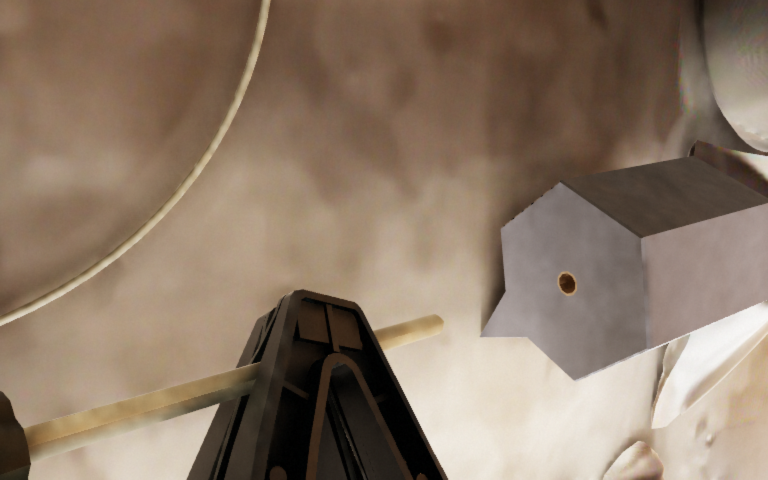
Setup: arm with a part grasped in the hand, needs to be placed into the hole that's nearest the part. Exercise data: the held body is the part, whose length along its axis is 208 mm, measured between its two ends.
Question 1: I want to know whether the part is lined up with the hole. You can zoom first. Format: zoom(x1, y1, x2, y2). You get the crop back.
zoom(330, 100, 670, 440)
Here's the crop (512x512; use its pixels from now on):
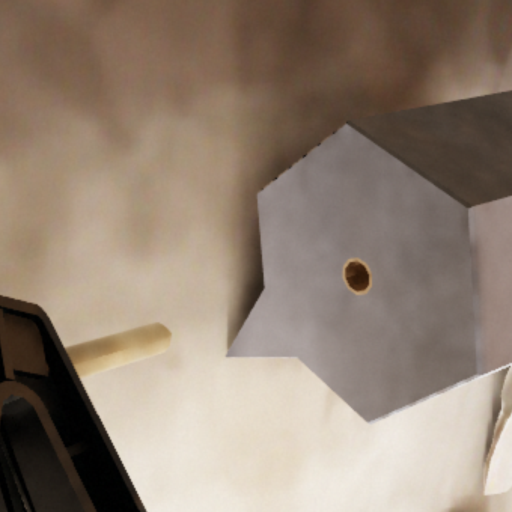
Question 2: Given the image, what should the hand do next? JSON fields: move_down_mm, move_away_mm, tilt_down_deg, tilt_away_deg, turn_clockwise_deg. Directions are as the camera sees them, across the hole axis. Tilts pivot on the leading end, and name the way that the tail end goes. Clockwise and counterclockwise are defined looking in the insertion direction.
{"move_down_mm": -0.1, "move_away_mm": 4.1, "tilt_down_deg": 0, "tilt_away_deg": 15, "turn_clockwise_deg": 0}
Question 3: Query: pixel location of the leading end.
(171, 333)
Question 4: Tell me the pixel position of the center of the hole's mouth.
(357, 276)
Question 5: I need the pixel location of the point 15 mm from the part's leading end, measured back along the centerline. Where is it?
(95, 356)
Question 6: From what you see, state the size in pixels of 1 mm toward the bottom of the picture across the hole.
6.8
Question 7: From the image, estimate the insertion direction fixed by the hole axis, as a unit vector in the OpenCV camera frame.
[0.81, -0.17, 0.56]
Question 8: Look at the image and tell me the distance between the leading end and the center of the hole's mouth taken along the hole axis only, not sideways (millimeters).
39.4 mm
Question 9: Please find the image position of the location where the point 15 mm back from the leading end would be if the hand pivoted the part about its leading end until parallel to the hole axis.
(75, 362)
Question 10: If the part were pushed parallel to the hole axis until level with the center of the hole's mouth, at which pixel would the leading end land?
(377, 270)
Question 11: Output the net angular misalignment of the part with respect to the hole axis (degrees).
14.8 degrees
